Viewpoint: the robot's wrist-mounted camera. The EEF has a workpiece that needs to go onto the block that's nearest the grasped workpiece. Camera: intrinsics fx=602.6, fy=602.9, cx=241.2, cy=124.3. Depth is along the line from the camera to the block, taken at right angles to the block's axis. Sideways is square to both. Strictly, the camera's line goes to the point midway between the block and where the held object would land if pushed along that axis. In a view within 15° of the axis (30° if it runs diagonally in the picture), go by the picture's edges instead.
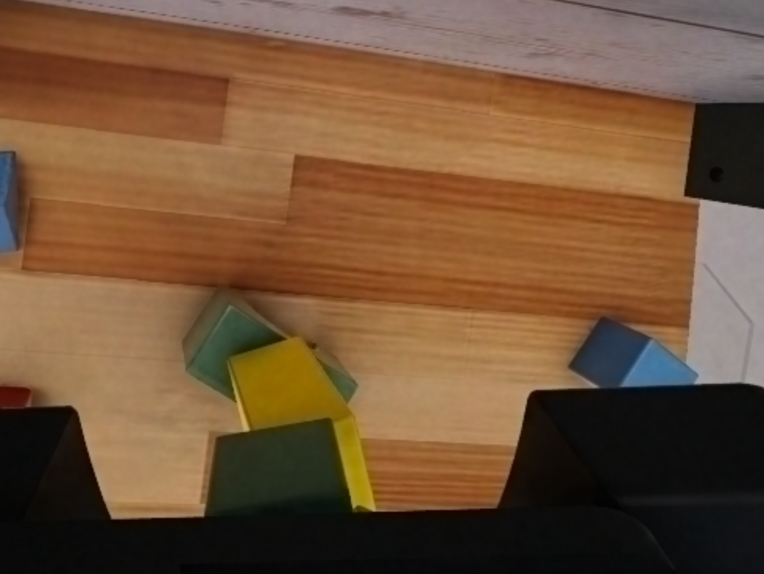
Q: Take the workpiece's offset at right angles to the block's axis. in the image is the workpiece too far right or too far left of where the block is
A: too far left

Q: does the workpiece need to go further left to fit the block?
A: no

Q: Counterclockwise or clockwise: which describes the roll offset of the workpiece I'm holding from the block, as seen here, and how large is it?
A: Clockwise, 3°.

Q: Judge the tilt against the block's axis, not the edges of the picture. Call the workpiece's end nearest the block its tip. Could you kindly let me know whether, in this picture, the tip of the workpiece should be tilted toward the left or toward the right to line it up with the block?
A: The tip should be tilted toward the left.

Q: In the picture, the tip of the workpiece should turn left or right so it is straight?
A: left

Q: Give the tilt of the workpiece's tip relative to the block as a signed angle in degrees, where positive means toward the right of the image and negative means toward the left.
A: +10°

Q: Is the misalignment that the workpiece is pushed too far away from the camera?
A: No

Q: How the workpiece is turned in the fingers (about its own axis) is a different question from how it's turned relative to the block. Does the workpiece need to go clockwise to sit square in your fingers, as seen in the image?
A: Yes

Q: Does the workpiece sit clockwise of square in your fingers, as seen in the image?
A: No
